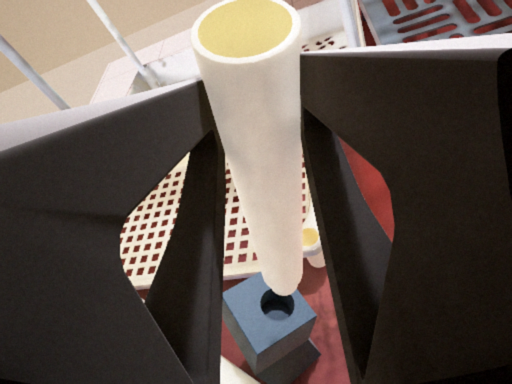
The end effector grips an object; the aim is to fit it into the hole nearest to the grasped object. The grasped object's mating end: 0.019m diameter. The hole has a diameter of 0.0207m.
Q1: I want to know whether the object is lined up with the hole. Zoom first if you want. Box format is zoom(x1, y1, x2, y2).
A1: zoom(170, 184, 370, 384)
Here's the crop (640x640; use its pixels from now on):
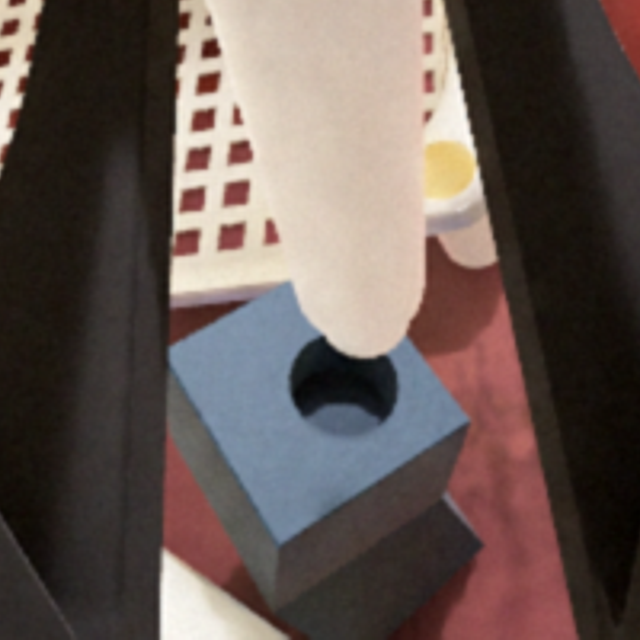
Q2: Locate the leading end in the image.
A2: (364, 311)
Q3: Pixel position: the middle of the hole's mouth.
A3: (343, 382)
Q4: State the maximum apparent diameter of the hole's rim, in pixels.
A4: 111 px
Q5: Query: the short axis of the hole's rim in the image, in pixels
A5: 104 px
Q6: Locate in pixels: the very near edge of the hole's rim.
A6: (334, 436)
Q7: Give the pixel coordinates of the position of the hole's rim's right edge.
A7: (398, 393)
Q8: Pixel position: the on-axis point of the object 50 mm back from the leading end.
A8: (344, 181)
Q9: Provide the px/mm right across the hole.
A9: 5.3
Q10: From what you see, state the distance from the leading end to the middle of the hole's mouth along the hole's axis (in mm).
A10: 42.3 mm
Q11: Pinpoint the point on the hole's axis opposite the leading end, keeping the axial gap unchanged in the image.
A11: (361, 272)
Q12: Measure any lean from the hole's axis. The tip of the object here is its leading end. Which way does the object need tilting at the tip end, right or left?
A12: Left
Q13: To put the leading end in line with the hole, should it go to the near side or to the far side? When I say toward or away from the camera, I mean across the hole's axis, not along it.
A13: Far side
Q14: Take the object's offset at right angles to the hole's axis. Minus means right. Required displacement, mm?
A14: 1.4 mm
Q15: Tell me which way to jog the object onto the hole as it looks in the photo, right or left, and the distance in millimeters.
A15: Left, 1.4 millimeters
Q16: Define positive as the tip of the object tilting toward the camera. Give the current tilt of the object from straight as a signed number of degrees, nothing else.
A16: -11
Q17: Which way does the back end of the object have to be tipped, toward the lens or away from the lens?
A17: Away from the lens
